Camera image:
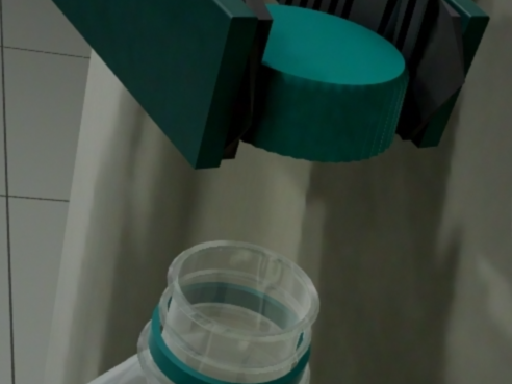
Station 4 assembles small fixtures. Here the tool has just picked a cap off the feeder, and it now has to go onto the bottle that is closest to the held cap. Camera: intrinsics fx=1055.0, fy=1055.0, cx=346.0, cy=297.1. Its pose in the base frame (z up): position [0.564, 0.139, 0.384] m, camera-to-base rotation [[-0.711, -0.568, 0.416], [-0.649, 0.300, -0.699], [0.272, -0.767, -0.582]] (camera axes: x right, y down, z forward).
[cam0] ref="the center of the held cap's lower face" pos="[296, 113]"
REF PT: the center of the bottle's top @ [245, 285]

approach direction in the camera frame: [-0.27, 0.77, 0.58]
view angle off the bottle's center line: 53°
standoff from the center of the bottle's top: 35.9 mm
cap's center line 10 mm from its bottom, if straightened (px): [312, 56]
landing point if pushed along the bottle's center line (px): [247, 287]
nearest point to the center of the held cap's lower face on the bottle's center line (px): [294, 111]
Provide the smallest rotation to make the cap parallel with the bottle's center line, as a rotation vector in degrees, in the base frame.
[-1, -4, 0]
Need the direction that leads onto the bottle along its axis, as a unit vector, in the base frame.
[0.00, 0.00, -1.00]
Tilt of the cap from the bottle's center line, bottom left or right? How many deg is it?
right, 3°
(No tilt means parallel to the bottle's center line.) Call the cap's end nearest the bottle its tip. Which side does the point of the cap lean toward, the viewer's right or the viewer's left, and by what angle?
The viewer's right, 3°
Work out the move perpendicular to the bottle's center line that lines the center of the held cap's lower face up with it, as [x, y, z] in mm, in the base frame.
[0.6, -0.1, 0.0]
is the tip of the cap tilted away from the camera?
no
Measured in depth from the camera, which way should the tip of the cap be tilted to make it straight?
Away from the camera
